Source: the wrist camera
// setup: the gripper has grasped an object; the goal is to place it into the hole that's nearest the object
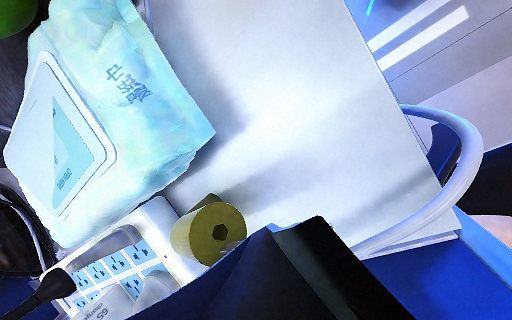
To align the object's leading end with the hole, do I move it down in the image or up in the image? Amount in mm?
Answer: 8 mm up
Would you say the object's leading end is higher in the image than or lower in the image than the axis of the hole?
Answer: lower
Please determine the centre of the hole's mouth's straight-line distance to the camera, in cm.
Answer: 10.0 cm
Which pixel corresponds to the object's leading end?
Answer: (221, 250)
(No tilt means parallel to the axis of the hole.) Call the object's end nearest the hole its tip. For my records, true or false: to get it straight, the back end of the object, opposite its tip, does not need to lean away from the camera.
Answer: True
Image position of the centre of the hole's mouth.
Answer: (220, 232)
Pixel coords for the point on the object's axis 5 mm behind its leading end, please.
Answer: (229, 249)
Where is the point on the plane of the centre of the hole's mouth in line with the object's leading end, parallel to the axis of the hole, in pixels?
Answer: (219, 250)
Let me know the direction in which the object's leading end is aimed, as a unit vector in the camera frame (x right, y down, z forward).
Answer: [-0.78, 0.37, 0.50]
